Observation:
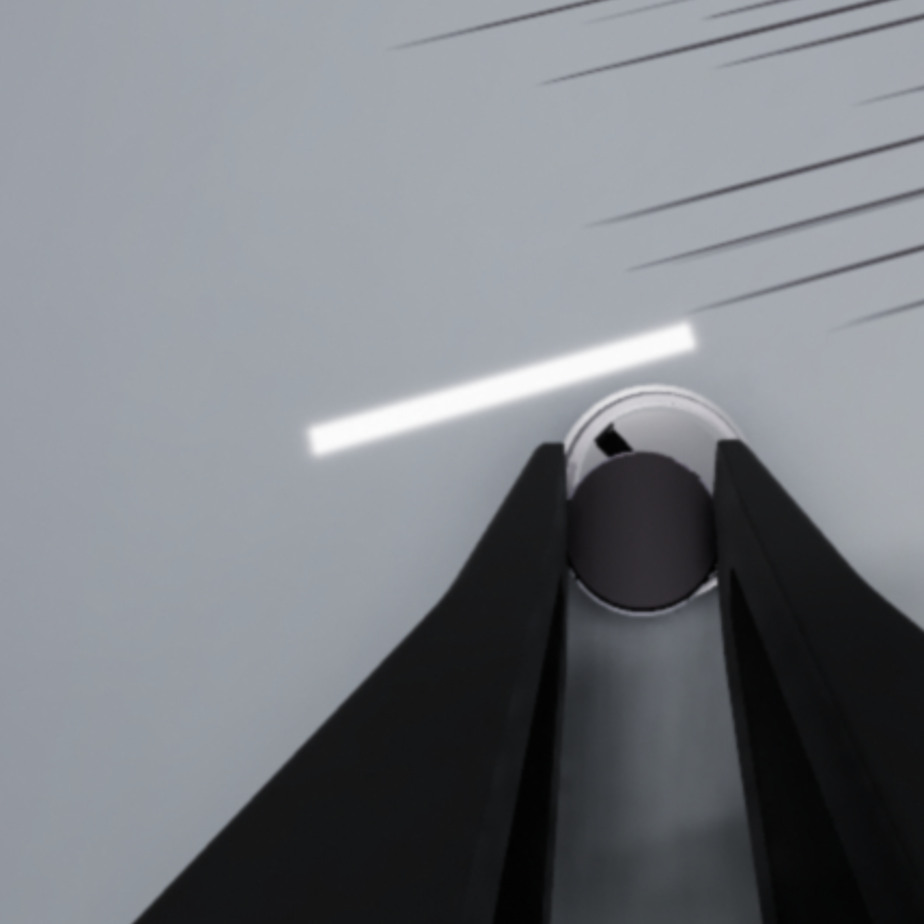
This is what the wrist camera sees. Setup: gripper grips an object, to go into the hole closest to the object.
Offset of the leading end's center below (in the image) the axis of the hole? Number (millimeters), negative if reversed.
5.5
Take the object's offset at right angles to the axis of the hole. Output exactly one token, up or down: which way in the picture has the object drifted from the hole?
down
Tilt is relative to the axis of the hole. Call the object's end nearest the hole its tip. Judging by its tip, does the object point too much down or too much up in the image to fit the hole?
down
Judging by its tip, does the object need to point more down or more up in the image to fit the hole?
up
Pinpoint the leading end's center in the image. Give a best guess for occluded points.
[641, 534]
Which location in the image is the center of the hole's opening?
[659, 489]
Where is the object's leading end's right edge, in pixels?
[719, 533]
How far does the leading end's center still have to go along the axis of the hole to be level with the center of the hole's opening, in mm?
Unclear when looking along the axis: probably 0 to 10 mm. A side view would help.
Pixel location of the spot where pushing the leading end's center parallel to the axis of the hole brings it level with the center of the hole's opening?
[639, 533]
